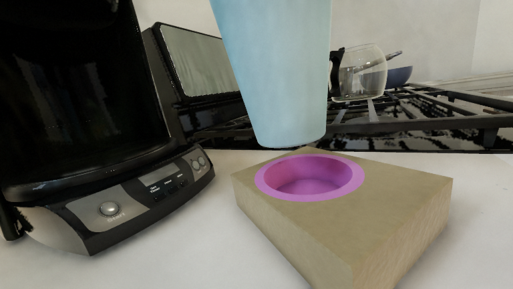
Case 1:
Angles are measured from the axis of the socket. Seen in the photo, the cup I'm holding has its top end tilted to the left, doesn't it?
Yes
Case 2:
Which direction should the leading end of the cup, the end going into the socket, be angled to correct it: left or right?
left
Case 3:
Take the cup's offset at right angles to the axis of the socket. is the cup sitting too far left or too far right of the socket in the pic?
too far left
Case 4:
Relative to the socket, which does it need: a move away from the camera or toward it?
toward
